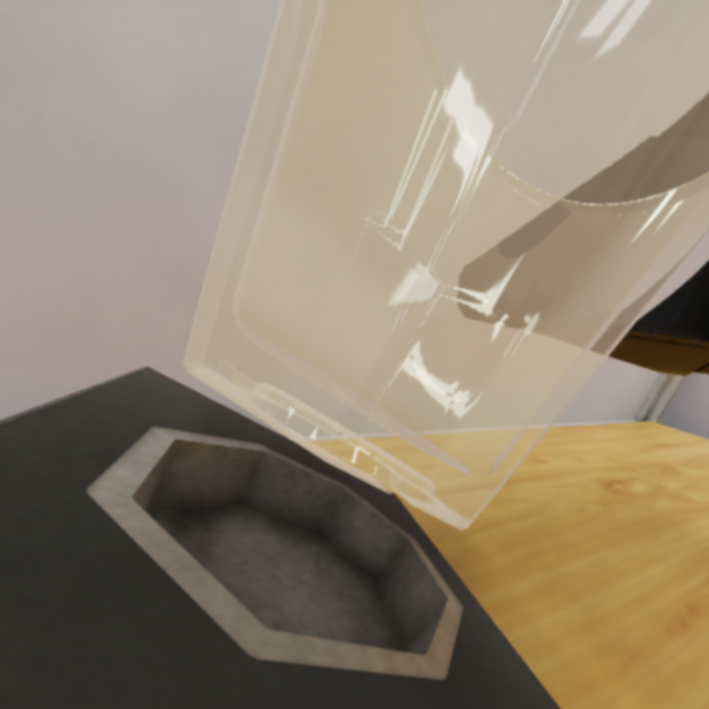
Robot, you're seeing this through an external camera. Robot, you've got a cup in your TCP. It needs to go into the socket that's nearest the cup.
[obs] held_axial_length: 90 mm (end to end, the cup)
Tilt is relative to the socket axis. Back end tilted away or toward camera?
away
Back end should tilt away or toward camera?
toward
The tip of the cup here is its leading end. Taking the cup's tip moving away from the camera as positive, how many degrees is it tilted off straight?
-5°
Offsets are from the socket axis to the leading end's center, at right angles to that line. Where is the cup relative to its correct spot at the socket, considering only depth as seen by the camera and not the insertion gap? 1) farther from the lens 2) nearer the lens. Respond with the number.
1
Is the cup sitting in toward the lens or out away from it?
out
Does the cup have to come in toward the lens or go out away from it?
in
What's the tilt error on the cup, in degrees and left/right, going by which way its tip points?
2° right
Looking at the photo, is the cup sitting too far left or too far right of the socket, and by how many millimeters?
Too far left, 4 mm
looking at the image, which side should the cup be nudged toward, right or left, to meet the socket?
right
